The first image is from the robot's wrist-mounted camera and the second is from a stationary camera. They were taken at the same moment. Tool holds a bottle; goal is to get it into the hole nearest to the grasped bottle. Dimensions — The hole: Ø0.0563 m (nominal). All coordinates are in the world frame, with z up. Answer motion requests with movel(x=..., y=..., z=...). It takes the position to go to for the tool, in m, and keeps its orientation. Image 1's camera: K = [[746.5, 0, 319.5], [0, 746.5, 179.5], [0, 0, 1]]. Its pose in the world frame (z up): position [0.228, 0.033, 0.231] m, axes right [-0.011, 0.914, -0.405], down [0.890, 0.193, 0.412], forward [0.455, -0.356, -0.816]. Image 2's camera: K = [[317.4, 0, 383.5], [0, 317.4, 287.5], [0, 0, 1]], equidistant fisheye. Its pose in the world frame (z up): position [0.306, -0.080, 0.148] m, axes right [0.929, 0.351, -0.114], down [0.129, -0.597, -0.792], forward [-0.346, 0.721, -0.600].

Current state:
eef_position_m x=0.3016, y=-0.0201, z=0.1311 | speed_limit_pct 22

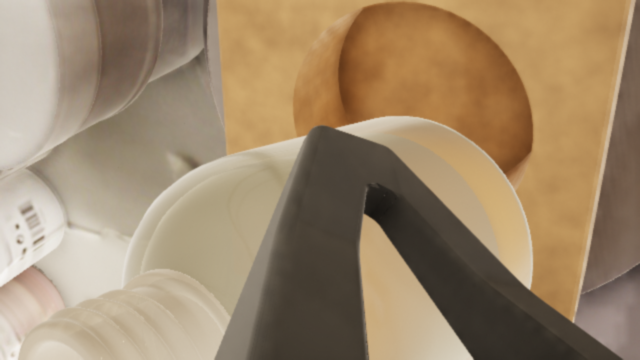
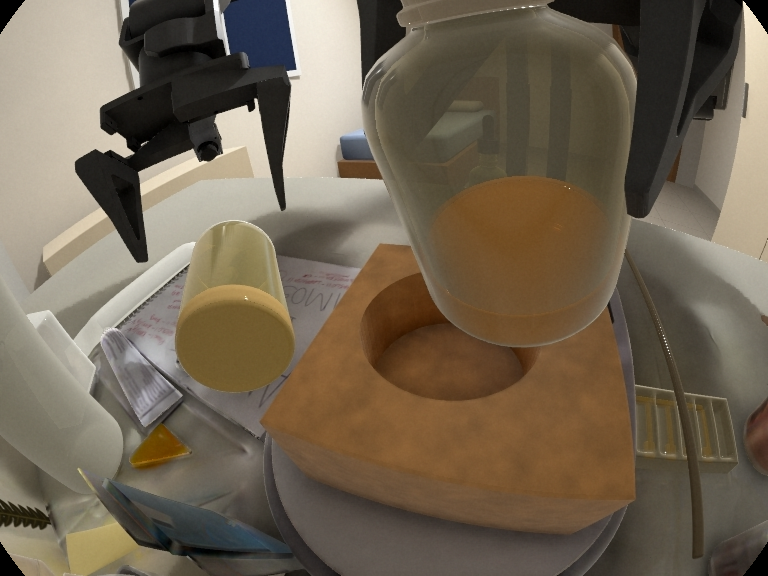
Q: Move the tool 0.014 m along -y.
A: movel(x=0.3016, y=-0.0341, z=0.1311)
